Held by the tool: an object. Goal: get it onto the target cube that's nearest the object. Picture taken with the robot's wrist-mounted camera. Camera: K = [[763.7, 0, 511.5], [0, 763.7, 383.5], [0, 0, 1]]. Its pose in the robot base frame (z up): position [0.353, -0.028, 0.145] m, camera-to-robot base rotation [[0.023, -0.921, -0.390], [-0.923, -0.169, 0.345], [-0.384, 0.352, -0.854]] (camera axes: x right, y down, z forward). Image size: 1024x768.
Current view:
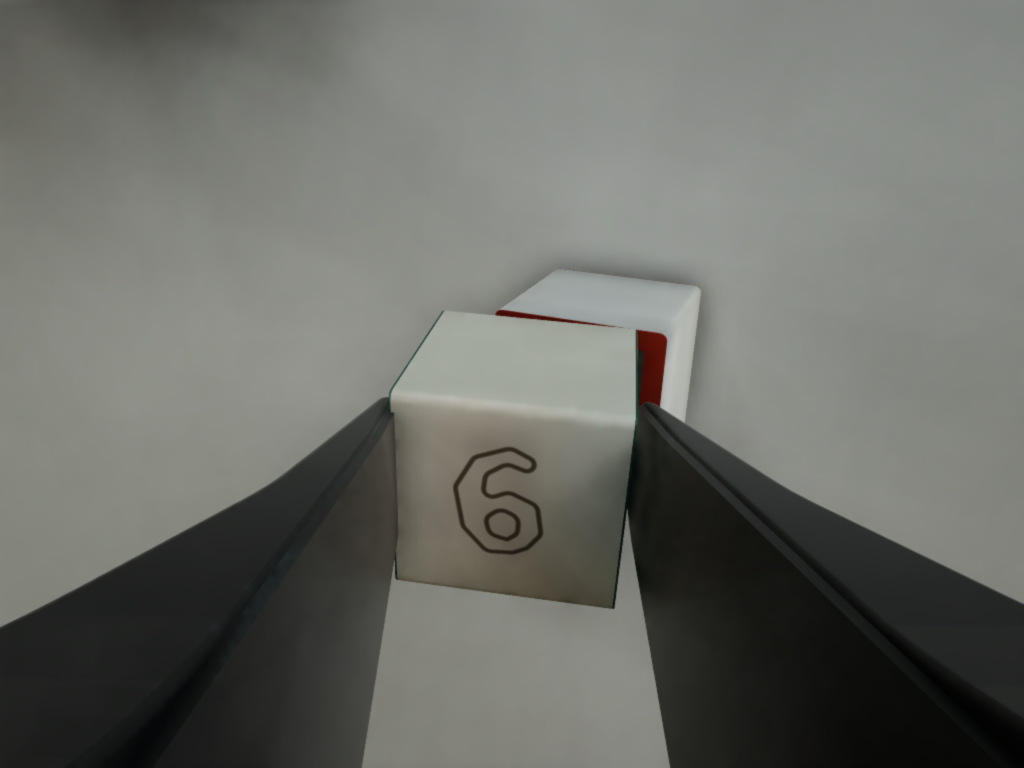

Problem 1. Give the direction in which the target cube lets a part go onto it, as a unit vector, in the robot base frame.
[0.00, 0.00, -1.00]
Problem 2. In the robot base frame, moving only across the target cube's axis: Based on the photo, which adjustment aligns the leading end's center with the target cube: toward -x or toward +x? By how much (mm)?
-x, 2.6 mm
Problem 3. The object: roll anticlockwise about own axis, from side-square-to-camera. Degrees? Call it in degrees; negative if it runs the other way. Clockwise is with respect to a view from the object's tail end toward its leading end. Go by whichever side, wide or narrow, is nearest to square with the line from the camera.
10
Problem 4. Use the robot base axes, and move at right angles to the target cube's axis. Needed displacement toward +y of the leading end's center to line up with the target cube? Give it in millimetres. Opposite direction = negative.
-4.1
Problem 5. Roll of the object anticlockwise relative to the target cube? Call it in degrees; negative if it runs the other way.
-2
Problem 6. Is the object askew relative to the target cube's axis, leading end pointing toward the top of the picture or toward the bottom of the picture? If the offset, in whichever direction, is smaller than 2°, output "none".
Up
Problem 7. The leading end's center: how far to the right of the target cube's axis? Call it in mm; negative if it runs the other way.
-4.0
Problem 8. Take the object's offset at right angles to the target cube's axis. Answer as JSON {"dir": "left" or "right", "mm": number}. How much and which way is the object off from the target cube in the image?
{"dir": "left", "mm": 4.0}
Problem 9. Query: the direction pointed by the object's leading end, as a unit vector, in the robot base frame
[0.05, 0.24, -0.97]
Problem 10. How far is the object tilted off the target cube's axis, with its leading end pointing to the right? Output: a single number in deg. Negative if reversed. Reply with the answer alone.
-14
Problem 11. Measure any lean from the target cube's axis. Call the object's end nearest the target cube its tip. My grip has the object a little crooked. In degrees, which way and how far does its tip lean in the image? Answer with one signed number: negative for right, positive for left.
14°
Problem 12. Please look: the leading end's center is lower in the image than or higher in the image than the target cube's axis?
Higher
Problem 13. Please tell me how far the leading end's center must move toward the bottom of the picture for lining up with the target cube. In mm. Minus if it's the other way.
2.7
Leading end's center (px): (534, 402)
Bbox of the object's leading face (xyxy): [444, 308, 638, 489]
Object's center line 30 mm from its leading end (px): (506, 508)
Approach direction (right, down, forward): [0.38, -0.35, 0.85]
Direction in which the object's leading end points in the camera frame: [0.15, -0.43, 0.89]
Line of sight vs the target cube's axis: 29°
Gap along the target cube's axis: 7.6 mm
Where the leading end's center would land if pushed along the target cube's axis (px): (550, 385)
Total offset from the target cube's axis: 4.8 mm
